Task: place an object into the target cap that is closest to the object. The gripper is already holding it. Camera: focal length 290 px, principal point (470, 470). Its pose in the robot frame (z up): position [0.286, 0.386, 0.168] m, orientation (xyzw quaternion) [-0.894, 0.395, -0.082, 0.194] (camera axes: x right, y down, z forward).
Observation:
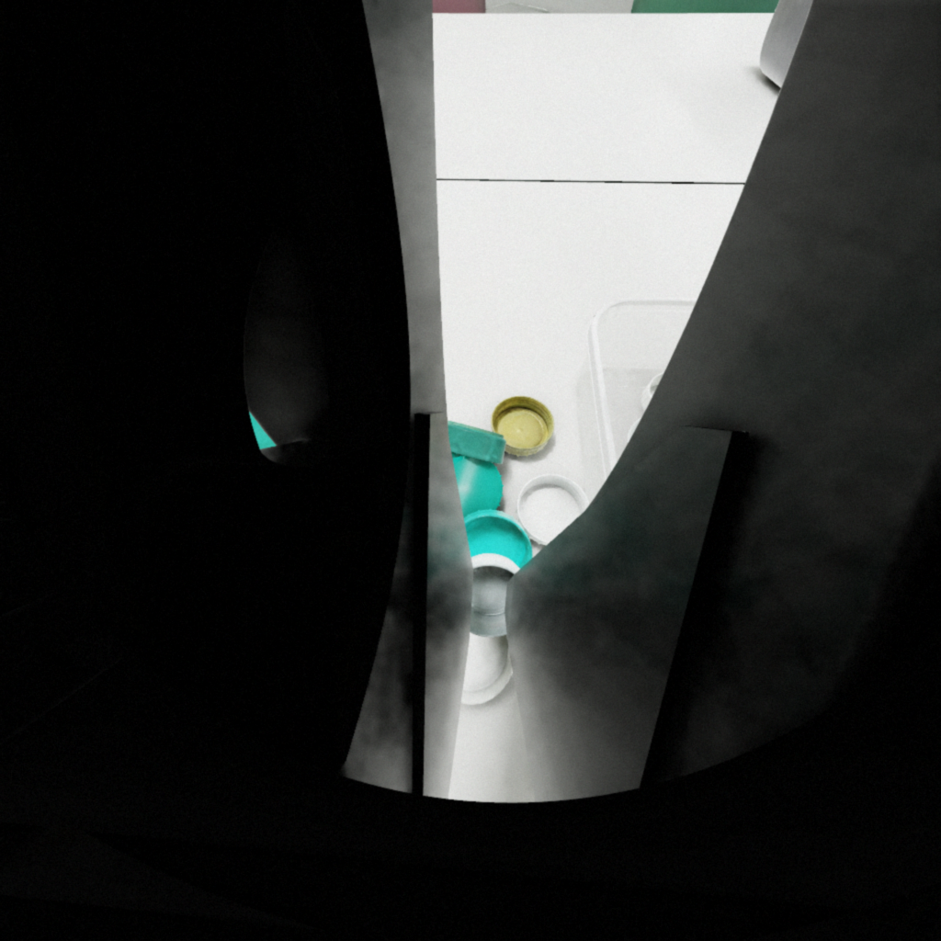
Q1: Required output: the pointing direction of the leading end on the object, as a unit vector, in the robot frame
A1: [0.48, 0.35, -0.81]
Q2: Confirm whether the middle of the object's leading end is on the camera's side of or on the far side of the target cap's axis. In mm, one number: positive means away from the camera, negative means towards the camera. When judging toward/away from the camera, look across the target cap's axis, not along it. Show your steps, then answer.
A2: Leading end at (489, 584), target cap at (489, 556)
Gap along the axis ≈ 29.5 mm
Pushed straight in, it lands at (489, 546)
Its miss has a component of 9.8 px towards the camera
Scale that way ≈ 1.95 px/mm
Offset = 9.8 / 1.95 = 5.0 mm
Answer: -5.0
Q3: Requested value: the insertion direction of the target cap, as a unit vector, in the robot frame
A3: [0.48, 0.36, -0.80]
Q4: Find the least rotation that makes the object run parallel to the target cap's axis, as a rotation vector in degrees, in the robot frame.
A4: [0, 0, 0]
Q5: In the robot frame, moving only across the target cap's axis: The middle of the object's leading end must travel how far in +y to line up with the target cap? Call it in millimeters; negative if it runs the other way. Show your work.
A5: Move right ≈ -0.2 mm, along [0.65, -0.76, 0.05]
Move away from the camera ≈ 5.0 mm, along [-0.59, -0.55, -0.59]
y: -0.2 × -0.76 + 5.0 × -0.55 = -2.6 mm
Answer: -2.6
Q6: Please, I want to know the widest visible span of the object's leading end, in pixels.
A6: 71 px
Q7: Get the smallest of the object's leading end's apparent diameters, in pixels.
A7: 63 px
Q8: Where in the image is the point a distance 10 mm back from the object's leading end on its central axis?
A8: (489, 601)
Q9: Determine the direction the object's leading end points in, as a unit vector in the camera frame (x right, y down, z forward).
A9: [0.07, -0.21, 0.98]
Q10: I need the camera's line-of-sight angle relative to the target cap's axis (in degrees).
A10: 29°
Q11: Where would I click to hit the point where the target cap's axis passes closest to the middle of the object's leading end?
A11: (488, 596)
